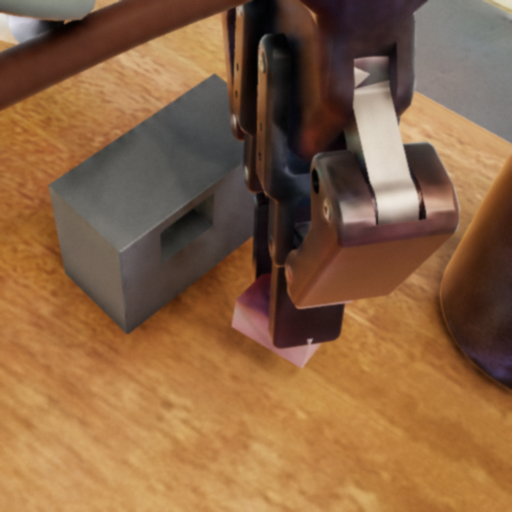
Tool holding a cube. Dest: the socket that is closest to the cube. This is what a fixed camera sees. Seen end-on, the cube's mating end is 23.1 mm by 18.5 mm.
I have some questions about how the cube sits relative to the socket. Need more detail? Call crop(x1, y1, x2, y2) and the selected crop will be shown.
crop(110, 160, 340, 390)
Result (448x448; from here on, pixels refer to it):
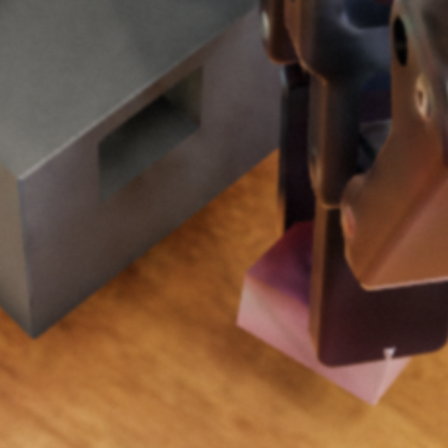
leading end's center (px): [285, 254]
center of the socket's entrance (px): [151, 134]
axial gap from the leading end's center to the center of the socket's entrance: 3.21 cm
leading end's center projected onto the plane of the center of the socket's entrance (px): [155, 138]
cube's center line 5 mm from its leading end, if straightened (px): [306, 273]
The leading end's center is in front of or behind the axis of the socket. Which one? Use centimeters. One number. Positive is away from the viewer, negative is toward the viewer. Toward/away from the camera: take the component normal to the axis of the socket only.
0.24
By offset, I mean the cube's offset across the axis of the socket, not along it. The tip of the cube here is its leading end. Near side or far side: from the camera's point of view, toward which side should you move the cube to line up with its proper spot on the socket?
Near side
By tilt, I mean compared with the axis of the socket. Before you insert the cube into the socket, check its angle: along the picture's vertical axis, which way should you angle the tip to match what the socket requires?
Up
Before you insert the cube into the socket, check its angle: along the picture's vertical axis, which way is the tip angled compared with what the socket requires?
Down
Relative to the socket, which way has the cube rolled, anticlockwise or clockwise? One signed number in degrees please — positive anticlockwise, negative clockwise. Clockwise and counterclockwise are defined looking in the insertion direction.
-1
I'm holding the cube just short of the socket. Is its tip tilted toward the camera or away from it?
Toward the camera.
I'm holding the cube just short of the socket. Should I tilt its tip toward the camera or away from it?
Away from the camera.
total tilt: 6°
